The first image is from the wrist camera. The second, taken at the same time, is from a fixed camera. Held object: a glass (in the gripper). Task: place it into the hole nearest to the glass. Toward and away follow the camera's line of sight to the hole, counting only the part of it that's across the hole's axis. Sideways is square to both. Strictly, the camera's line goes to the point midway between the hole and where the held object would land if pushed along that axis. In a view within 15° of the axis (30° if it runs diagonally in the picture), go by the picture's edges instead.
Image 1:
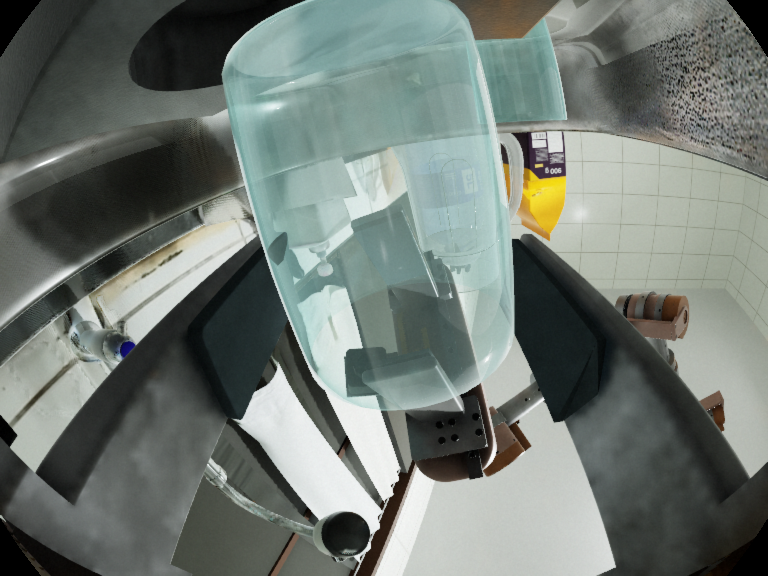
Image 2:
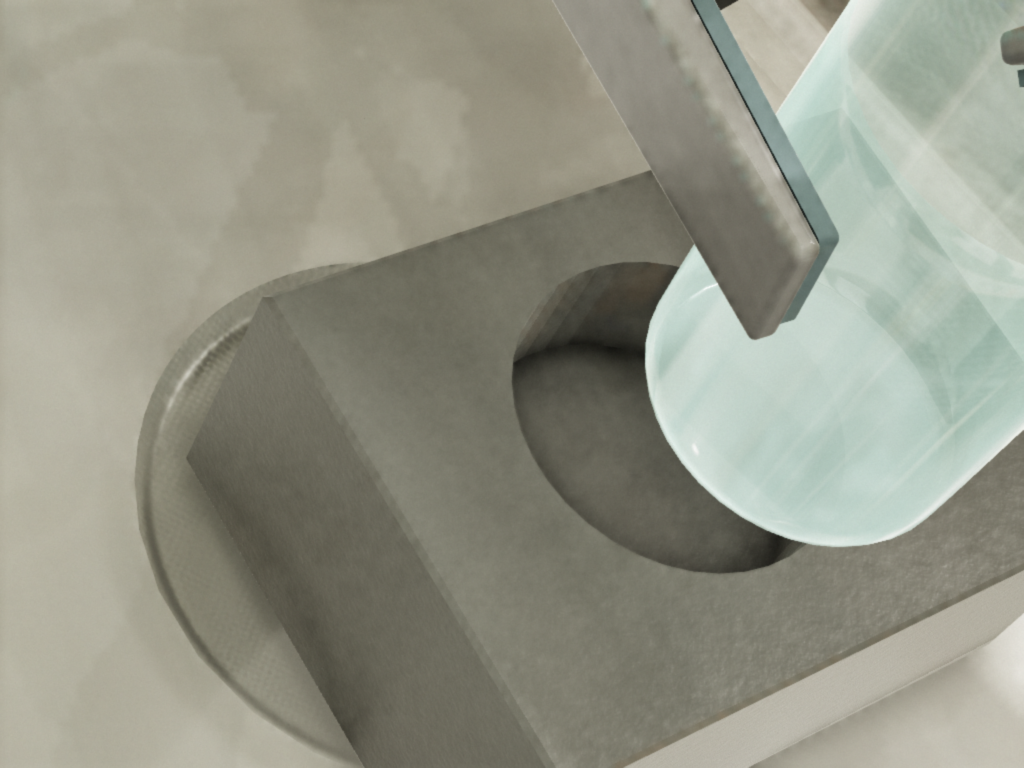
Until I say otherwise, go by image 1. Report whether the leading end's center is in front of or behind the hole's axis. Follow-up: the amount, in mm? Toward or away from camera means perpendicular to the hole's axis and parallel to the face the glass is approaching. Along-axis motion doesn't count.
behind, 1.2 mm

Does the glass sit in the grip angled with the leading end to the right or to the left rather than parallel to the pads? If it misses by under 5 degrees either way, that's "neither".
left

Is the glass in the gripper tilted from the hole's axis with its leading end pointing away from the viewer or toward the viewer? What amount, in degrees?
away, 1 degree

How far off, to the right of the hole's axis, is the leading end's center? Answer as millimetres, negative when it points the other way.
16.8

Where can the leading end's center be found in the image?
(343, 40)

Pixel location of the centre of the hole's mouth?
(259, 41)

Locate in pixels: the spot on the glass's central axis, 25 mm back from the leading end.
(368, 148)

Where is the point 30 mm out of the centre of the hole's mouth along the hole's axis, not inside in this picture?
(290, 172)

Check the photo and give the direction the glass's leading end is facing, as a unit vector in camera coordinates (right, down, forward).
[-0.21, -0.87, -0.45]

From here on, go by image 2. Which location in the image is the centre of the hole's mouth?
(681, 412)

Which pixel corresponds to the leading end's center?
(796, 404)

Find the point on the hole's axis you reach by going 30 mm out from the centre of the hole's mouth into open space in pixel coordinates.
(766, 302)

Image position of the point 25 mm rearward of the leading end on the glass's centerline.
(872, 311)

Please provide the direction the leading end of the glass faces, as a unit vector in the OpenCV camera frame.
[-0.34, 0.53, 0.78]

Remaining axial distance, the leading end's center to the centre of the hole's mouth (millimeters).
4.3 mm

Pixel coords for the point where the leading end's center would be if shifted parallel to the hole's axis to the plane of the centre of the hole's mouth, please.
(783, 419)

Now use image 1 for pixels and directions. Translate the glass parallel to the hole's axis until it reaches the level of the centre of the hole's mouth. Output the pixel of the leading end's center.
(339, 23)
